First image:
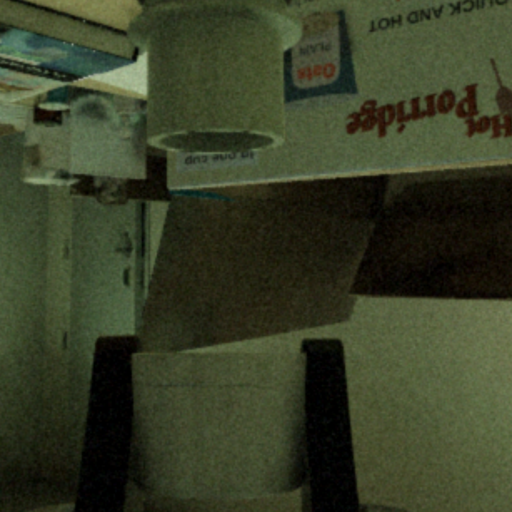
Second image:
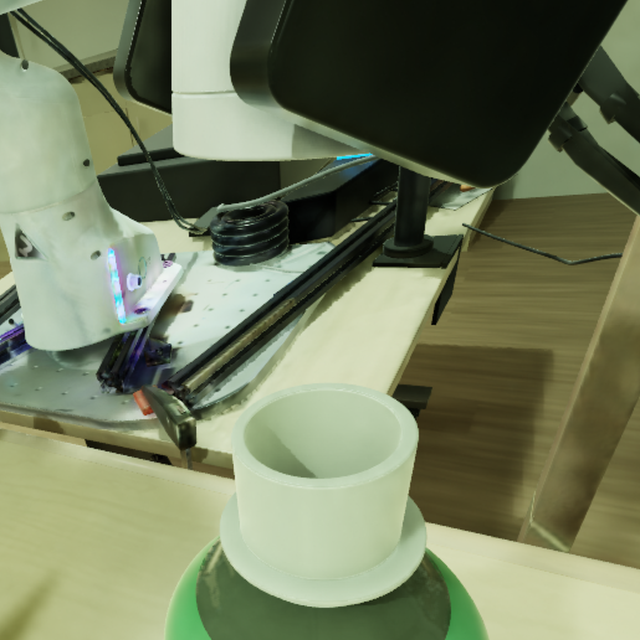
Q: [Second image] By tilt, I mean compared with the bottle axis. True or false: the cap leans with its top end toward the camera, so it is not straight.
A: False

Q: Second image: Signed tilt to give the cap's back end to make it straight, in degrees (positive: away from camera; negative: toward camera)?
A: -4°

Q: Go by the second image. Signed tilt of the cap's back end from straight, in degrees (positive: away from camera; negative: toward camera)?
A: +4°

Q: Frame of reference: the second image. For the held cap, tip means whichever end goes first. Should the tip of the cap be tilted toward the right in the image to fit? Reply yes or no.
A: yes
